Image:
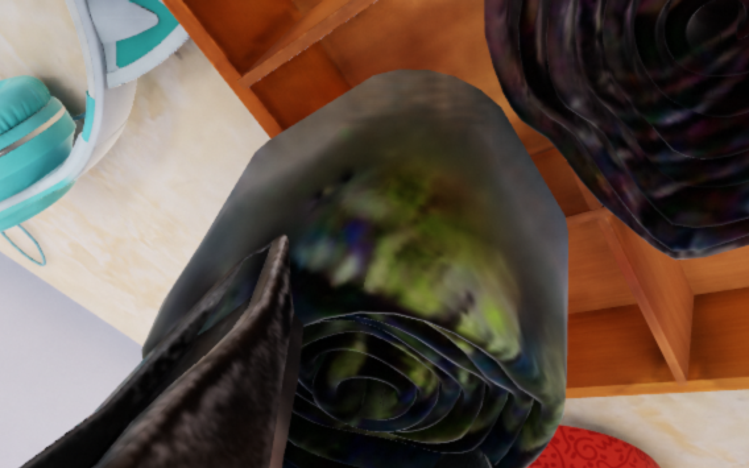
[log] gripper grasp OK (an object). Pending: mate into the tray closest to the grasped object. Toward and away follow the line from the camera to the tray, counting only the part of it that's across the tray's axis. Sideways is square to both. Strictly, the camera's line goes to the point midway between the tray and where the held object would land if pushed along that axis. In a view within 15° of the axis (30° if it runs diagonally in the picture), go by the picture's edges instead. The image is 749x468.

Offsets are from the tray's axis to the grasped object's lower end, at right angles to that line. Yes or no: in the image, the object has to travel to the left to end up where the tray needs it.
Yes
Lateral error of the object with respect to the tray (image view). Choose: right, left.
Right
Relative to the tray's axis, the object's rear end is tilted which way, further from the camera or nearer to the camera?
Nearer
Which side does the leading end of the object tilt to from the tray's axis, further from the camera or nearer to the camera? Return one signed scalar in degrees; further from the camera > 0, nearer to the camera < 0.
4
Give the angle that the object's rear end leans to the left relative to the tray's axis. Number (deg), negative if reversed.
-9
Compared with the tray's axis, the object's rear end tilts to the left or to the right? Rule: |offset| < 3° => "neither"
Right
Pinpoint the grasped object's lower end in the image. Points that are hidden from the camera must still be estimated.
(404, 224)
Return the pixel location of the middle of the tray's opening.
(413, 146)
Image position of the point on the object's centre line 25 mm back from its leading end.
(387, 290)
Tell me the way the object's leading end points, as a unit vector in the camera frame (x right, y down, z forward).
[0.21, -0.76, 0.62]
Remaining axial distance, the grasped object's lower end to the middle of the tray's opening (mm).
32.4 mm
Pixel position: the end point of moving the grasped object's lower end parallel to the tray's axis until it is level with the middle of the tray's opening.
(440, 156)
